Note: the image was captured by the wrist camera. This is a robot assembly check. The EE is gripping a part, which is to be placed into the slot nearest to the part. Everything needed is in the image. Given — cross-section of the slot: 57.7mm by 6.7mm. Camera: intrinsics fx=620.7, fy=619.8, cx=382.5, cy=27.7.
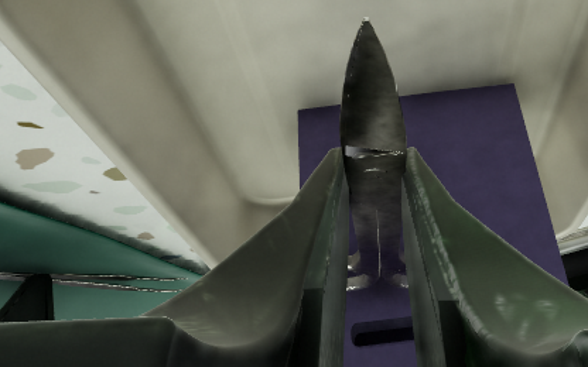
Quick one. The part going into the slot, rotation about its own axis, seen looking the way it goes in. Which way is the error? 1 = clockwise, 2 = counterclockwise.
1
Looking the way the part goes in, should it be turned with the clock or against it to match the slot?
Against it
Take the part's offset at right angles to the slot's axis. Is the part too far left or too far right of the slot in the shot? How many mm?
Left, 19 mm
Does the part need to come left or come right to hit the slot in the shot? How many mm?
Right, 19 mm
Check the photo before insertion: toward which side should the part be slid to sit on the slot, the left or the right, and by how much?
The right, 19 mm
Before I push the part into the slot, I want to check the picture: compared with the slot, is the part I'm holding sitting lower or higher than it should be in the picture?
higher
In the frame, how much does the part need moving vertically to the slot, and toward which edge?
11 mm, toward the bottom edge
